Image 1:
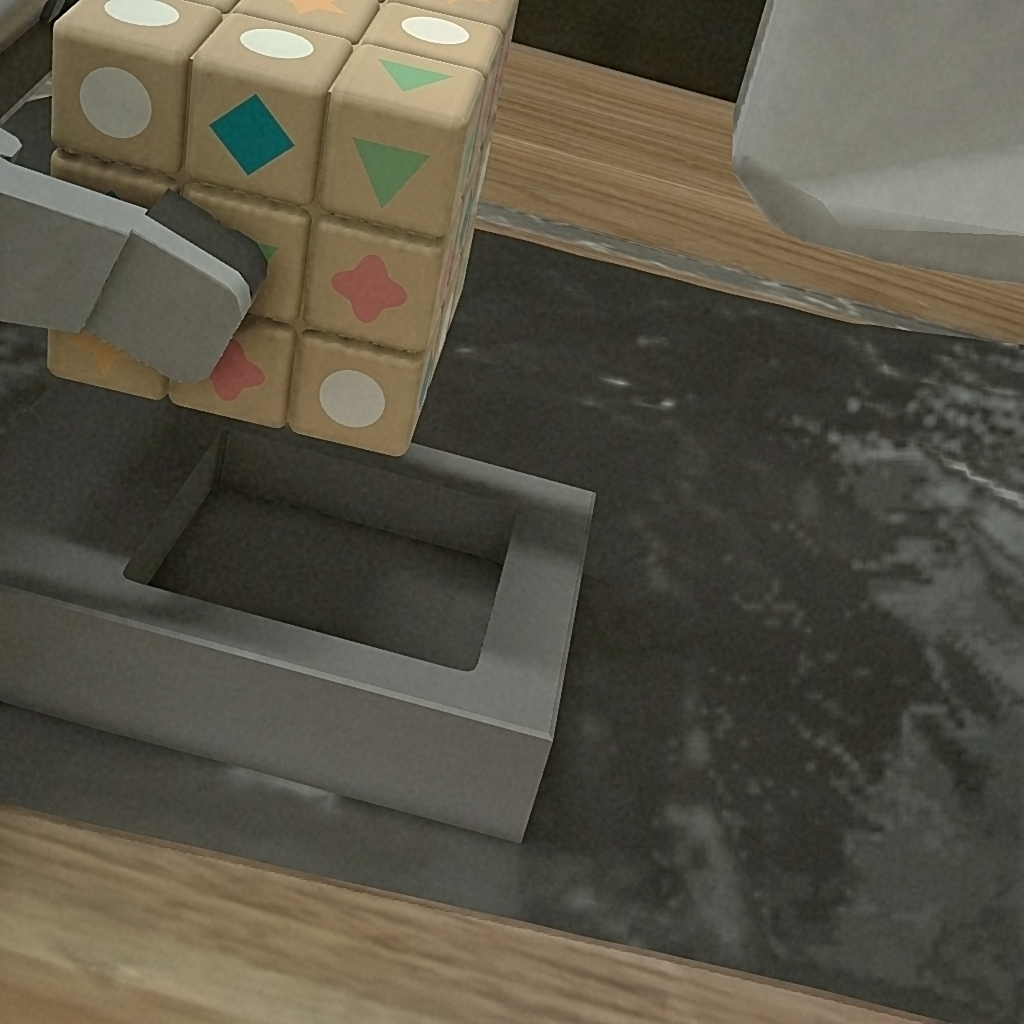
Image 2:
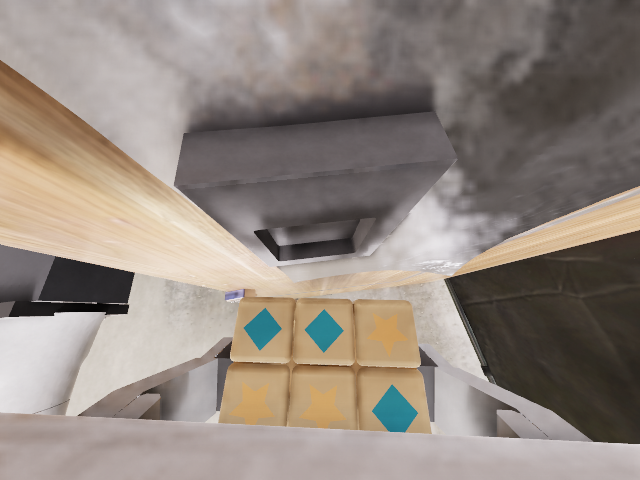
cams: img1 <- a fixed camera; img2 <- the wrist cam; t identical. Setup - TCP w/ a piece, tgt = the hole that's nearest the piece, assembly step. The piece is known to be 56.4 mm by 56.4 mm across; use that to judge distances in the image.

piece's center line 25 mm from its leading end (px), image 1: [286, 196]
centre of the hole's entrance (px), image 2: [316, 244]
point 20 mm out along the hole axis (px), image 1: [358, 440]
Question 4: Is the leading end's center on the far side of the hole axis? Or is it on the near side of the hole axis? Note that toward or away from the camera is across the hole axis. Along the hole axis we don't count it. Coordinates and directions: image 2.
near side
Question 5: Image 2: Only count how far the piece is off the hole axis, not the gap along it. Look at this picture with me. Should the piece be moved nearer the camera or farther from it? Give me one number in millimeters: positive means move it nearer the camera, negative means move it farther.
-17.9 mm
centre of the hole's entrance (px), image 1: [337, 539]
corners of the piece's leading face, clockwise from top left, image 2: [239, 295], [412, 299], [371, 306], [278, 304]
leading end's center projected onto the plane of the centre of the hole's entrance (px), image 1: [239, 511]
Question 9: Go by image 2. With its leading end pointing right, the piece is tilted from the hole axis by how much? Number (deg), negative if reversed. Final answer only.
8
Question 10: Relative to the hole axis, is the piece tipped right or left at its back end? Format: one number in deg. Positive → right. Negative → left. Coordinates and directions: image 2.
-8
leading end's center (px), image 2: [324, 302]
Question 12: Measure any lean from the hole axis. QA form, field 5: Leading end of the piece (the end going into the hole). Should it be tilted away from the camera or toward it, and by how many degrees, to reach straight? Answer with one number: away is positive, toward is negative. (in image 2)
-2°
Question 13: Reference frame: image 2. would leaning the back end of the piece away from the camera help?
yes
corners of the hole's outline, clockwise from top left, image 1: [223, 427], [519, 507], [474, 674], [117, 577]
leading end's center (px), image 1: [271, 332]
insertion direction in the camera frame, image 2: [-0.12, -0.93, 0.35]
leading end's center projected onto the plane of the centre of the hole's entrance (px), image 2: [316, 233]
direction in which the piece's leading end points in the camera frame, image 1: [-0.19, 0.79, 0.59]
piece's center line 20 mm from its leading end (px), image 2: [324, 352]
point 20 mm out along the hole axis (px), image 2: [320, 276]
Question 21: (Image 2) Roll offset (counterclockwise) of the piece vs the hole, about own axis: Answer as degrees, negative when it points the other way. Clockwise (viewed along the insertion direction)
1
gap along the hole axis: 34.9 mm
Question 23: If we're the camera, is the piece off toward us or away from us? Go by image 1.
away from us
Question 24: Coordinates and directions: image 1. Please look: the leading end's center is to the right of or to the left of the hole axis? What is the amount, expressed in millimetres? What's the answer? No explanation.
left, 17.7 mm
